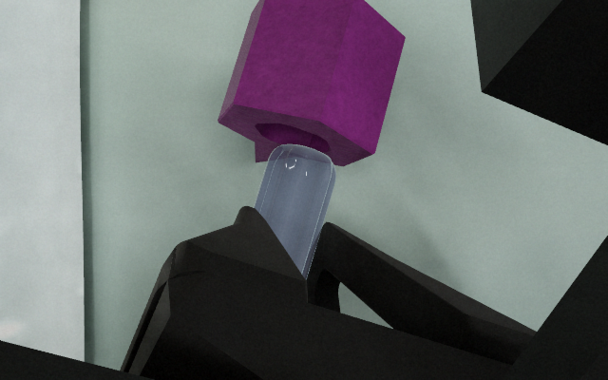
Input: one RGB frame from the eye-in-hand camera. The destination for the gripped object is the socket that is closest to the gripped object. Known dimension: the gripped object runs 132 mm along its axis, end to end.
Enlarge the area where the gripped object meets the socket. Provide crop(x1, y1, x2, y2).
crop(200, 60, 390, 250)
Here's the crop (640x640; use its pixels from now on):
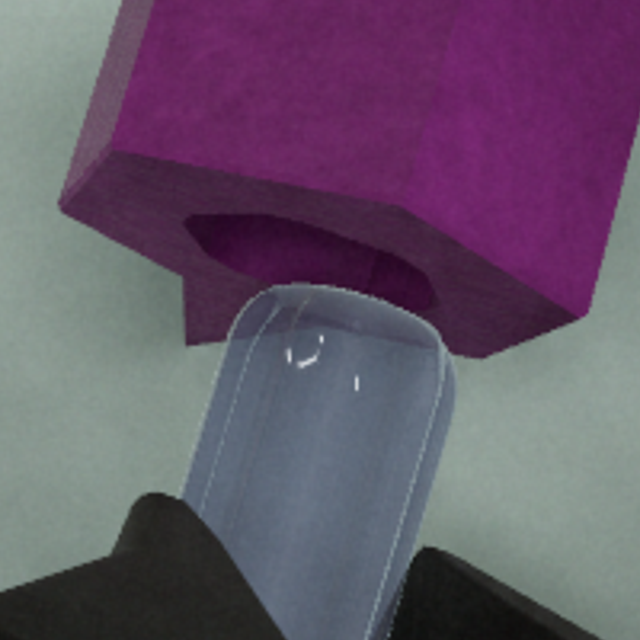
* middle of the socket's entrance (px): [312, 263]
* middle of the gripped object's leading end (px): [362, 303]
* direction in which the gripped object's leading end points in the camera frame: [0.28, -0.94, 0.18]
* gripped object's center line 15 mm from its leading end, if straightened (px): [311, 484]
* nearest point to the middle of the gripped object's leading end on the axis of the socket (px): [308, 277]
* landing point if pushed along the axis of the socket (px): [366, 289]
